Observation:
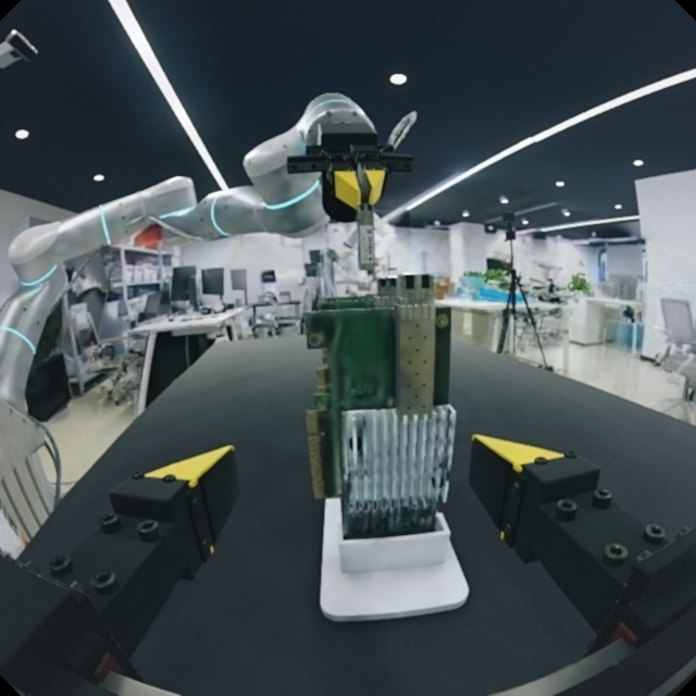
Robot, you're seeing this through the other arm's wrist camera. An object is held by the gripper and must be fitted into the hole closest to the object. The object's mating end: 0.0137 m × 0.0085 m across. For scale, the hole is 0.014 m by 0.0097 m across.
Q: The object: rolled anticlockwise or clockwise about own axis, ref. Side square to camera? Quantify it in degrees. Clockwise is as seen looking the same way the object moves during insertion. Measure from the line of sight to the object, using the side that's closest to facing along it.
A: Can't tell exactly from this view: somewhere between 3° anticlockwise and 35° anticlockwise. A closer look or another angle would help.
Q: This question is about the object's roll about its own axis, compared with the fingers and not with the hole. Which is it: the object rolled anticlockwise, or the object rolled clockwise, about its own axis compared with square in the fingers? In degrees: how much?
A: Can't tell exactly from this view: probably between 15° clockwise and 17° anticlockwise. A closer look or another angle would help.
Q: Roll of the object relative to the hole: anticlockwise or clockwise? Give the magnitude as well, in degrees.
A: Unclear from this view: probably between 2° anticlockwise and 33° anticlockwise. A closer look or another angle would help.
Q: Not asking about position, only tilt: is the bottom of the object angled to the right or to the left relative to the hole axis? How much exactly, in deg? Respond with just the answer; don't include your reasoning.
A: Left, 1°
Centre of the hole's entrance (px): (374, 293)
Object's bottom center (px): (366, 270)
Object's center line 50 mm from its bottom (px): (364, 212)
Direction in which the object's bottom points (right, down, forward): [0.03, 0.97, 0.25]
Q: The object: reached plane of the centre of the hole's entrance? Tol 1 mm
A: No
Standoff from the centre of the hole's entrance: 20 mm
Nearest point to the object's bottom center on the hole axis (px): (373, 270)
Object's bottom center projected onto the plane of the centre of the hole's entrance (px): (367, 293)
